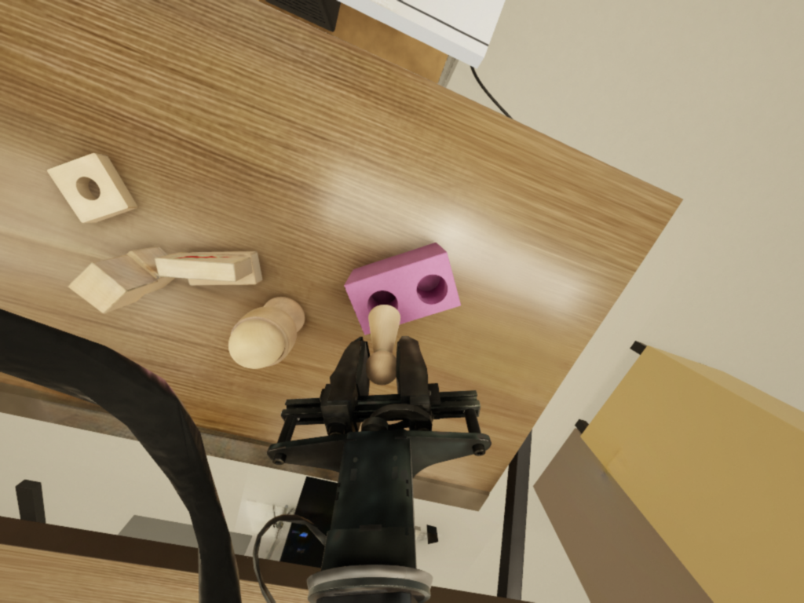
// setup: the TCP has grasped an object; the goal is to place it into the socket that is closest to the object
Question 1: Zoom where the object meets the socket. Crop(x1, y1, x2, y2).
crop(310, 260, 440, 390)
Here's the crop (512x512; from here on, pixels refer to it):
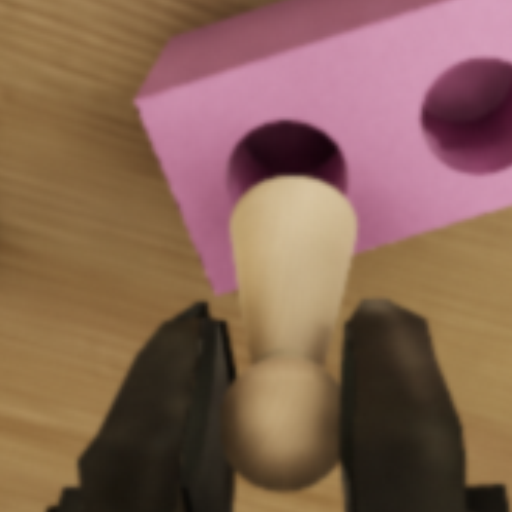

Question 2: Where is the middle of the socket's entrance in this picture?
x=287, y=178

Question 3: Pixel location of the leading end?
x=294, y=226

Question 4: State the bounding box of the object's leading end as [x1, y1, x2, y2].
[230, 175, 357, 275]

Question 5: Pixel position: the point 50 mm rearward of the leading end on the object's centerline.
x=284, y=422

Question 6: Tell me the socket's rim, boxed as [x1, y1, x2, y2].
[225, 120, 348, 234]

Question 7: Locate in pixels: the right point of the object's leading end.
x=356, y=231

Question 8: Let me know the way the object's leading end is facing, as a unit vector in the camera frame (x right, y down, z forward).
[-0.03, -0.56, 0.83]

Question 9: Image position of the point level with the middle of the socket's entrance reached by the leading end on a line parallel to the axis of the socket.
x=296, y=195

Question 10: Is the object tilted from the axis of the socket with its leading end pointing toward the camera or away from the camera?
toward

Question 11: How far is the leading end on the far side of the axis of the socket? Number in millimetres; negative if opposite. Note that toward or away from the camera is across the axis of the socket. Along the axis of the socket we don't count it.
+4
